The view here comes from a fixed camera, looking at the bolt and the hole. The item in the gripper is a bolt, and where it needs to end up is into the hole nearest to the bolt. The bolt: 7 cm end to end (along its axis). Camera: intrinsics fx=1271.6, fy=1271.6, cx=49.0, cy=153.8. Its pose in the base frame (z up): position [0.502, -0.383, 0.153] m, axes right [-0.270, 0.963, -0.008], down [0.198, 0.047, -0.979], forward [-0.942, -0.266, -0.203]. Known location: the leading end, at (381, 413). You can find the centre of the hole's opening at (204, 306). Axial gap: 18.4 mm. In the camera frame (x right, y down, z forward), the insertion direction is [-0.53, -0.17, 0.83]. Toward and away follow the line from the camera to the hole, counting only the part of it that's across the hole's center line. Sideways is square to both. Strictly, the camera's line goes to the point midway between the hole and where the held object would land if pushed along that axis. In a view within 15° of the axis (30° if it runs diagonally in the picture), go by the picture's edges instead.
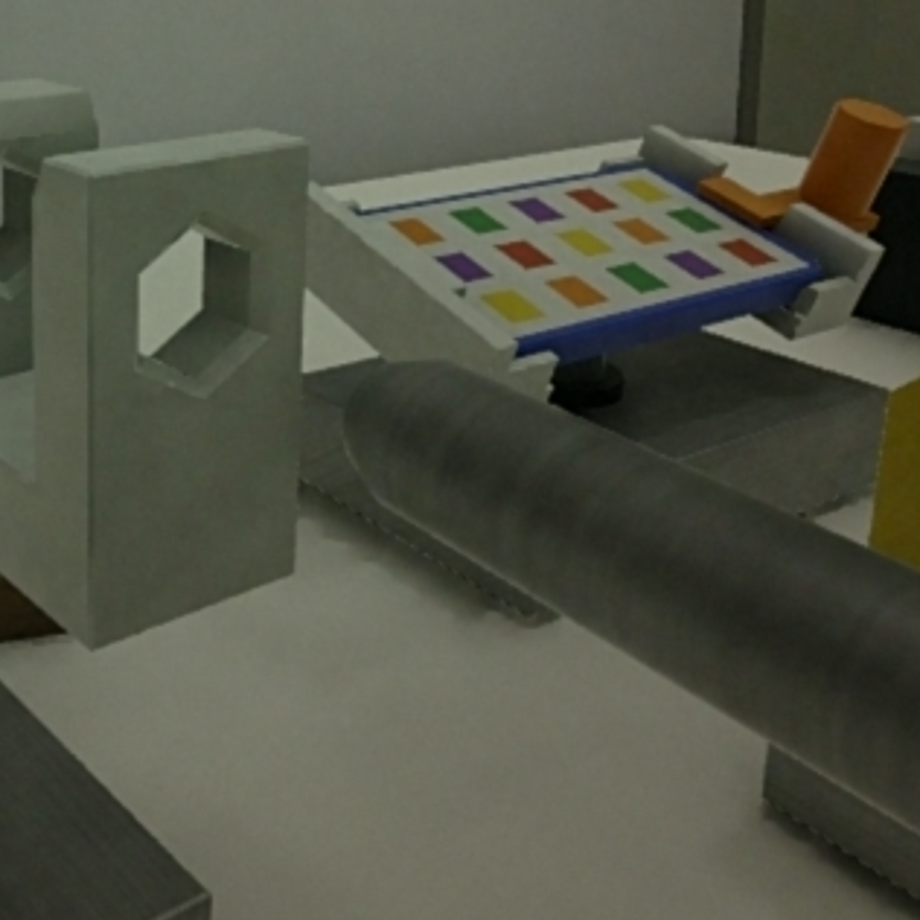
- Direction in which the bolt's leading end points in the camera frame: [-0.50, -0.21, 0.84]
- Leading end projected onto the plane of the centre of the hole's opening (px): (163, 315)
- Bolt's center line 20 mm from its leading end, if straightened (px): (771, 588)
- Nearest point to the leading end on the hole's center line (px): (425, 399)
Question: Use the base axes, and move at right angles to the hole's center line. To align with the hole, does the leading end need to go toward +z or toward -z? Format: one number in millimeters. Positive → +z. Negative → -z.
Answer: 0.0
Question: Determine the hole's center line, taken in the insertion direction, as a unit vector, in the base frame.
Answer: [-0.67, -0.74, 0.00]
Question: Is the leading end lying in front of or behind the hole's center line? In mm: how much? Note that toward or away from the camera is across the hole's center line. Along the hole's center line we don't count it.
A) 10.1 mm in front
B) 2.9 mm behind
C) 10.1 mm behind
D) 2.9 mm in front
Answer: D
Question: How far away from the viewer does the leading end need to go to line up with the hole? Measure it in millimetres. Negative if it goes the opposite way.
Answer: 2.9
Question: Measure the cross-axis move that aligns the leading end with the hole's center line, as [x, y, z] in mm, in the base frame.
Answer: [-2.5, 2.2, 0.0]
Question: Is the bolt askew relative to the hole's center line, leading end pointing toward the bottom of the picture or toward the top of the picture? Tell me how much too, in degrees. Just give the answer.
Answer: Up, 3°
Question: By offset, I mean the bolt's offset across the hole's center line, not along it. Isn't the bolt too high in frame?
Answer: No
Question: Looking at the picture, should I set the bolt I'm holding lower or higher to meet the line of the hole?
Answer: higher
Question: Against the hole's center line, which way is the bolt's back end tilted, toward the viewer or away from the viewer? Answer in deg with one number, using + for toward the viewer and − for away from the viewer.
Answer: 1
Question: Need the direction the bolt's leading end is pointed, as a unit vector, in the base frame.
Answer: [-0.70, -0.71, 0.03]
